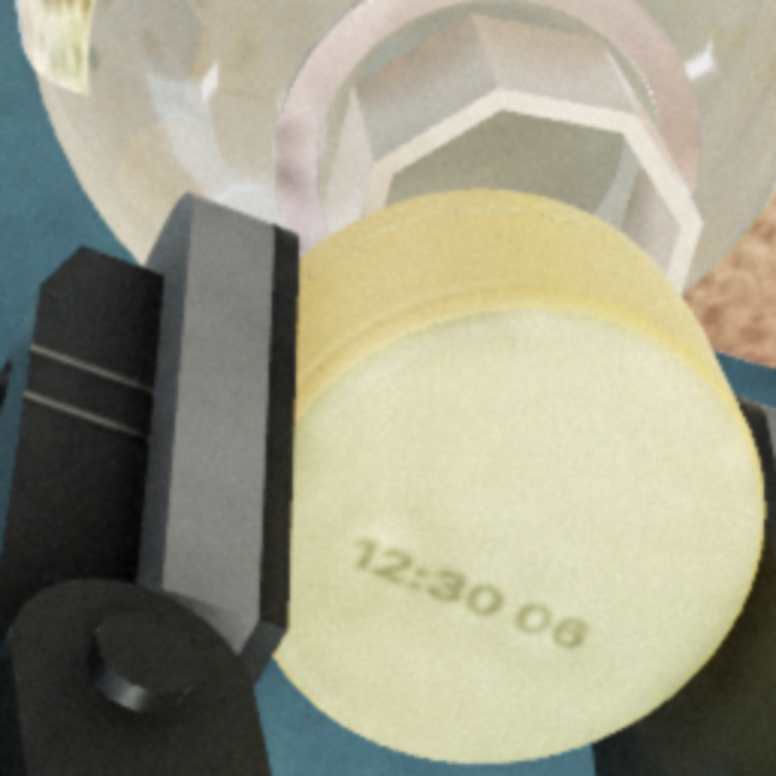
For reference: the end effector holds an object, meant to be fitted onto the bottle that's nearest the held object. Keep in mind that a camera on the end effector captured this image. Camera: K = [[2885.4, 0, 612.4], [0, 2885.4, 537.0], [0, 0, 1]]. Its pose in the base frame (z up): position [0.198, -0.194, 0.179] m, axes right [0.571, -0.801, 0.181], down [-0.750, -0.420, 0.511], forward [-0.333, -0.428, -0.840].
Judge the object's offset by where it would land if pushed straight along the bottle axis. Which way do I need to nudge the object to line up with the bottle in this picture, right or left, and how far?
Right, 6.6 mm
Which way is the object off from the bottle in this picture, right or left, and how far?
Left, 6.6 mm
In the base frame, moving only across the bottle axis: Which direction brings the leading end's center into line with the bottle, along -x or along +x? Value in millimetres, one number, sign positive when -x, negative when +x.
-3.6
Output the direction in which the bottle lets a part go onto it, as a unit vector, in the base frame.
[0.00, 0.00, -1.00]
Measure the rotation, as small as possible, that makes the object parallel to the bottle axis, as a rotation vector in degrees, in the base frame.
[1, -2, 0]
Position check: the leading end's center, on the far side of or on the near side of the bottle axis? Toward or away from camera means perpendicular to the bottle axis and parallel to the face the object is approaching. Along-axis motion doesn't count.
Near side
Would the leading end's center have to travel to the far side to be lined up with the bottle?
Yes
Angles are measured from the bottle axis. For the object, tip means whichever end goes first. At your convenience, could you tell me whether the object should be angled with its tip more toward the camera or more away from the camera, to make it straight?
Toward
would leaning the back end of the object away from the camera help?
yes
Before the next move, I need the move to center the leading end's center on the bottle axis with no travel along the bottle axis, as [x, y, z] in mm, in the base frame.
[3.6, -5.9, 0.0]
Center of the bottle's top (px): (522, 258)
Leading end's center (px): (467, 417)
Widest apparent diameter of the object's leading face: 492 px
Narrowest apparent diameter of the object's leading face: 436 px
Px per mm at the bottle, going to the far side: 13.1
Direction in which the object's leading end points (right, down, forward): [-0.19, -0.47, 0.86]
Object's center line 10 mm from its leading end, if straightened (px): (491, 498)
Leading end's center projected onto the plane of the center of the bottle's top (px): (421, 259)
